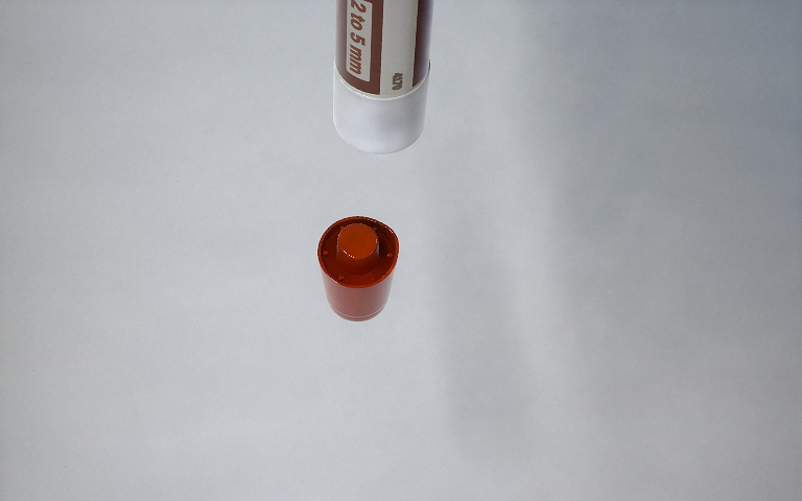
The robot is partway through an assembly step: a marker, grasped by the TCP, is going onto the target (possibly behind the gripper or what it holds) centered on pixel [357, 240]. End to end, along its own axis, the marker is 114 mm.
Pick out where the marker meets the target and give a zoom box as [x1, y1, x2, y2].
[210, 0, 570, 360]
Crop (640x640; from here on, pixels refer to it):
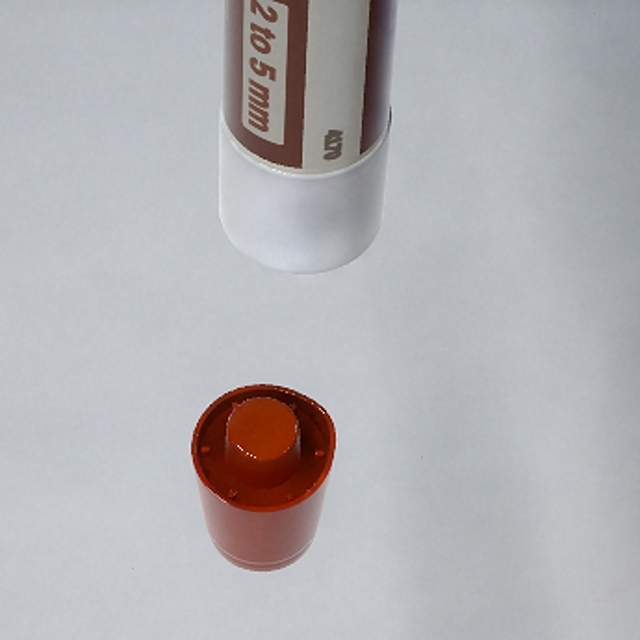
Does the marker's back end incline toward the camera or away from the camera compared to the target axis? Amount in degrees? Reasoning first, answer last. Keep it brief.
If it were straight, the marker would be seen about 31° from end-on
It's seen about 39° from end-on
Its back end leans 39 - 31 = 8° away from the camera, so its lower end points toward the camera
Answer: Away, 8°
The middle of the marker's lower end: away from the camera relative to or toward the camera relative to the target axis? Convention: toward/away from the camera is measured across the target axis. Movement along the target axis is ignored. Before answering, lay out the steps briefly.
Lower end at (301, 210), target at (262, 427)
Gap along the axis ≈ 59.5 mm
Pushed straight on, it lands at (294, 455)
Its miss has a component of 27.0 px toward the camera
Scale that way ≈ 7.12 px/mm
Offset = 27.0 / 7.12 = 3.8 mm
Answer: Toward
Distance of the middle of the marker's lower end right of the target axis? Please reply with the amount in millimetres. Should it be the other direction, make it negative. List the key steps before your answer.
Lower end at (301, 210), target at (262, 427)
Gap along the axis ≈ 59.5 mm
Pushed straight on, it lands at (294, 455)
Its miss has a component of 32.5 px right
Scale that way ≈ 7.96 px/mm
Offset = 32.5 / 7.96 = 4.1 mm
Answer: +4.1
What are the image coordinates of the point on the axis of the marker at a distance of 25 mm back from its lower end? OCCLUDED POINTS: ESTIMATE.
(308, 54)
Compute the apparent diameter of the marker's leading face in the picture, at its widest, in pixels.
165 px
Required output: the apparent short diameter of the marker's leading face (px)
128 px
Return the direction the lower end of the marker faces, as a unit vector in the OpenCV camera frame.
[-0.04, 0.56, 0.83]
